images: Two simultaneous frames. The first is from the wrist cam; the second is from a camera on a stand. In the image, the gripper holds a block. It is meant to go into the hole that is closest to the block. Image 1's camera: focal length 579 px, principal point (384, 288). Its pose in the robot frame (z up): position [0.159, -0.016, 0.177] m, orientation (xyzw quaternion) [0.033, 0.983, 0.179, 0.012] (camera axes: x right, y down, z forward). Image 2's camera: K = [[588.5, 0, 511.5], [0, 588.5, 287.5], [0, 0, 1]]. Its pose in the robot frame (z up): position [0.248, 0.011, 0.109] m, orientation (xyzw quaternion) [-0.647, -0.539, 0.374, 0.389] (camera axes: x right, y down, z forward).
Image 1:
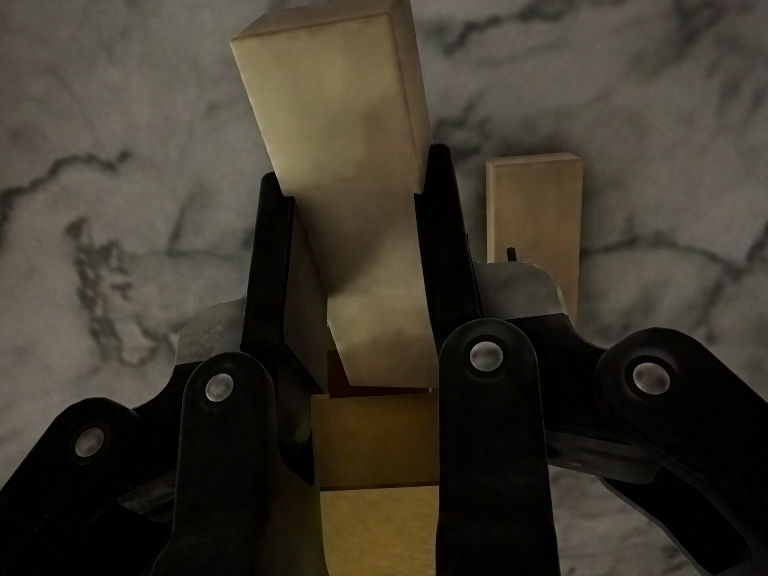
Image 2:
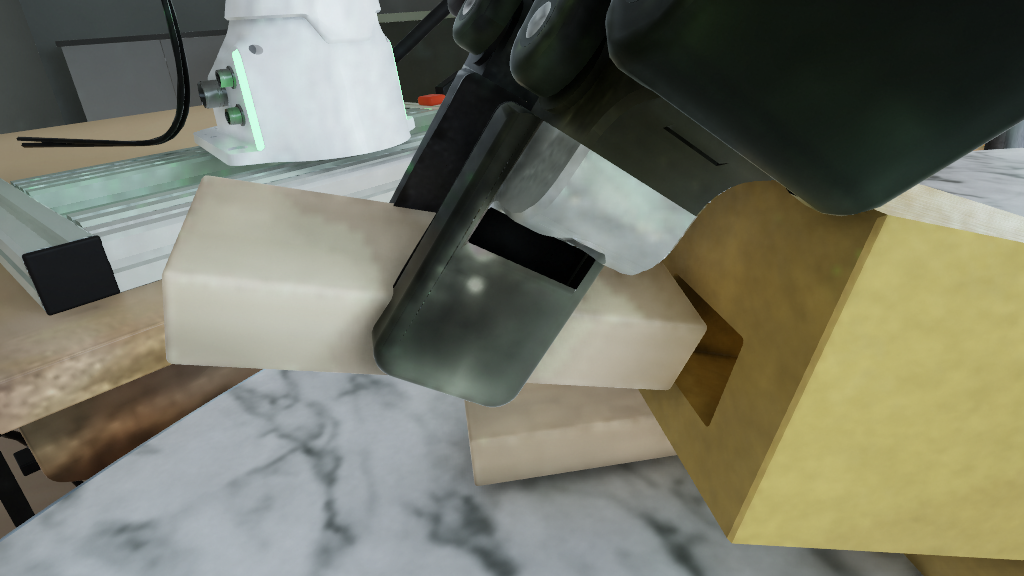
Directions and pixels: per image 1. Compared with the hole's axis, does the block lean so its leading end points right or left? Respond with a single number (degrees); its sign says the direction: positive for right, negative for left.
+8

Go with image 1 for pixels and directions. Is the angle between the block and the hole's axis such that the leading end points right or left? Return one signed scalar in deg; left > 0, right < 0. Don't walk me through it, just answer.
-8

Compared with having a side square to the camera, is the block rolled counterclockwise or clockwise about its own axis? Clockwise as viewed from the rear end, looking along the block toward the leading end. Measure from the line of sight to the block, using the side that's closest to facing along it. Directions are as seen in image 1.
Clockwise

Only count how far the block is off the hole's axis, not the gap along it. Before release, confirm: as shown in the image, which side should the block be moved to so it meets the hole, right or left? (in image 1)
Left

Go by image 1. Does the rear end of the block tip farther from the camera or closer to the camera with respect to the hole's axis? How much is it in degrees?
1° closer

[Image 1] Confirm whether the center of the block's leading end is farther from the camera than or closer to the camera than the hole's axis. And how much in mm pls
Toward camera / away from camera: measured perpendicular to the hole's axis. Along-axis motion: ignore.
2 mm closer

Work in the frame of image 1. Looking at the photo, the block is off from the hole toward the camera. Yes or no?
Yes

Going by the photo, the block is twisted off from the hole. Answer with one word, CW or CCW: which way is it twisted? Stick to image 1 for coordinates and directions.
CW

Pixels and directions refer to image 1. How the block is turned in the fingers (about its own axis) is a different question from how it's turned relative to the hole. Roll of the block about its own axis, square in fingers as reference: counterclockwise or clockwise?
Clockwise
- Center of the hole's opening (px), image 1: (374, 370)
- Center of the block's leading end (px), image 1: (408, 364)
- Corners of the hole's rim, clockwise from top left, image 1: (321, 350), (427, 344), (432, 392), (316, 399)
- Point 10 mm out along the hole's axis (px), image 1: (370, 338)
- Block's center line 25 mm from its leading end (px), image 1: (386, 278)
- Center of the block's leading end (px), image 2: (659, 312)
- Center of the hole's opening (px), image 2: (689, 343)
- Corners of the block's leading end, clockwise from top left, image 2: (649, 240), (711, 327), (670, 392), (619, 300)
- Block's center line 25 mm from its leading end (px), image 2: (530, 298)
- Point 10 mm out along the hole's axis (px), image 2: (635, 335)
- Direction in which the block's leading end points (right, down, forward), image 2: [0.94, 0.10, 0.34]
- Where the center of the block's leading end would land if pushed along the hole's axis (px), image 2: (674, 314)
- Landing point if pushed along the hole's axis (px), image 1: (409, 373)

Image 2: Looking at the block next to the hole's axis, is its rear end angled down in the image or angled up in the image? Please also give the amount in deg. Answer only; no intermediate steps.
2° down
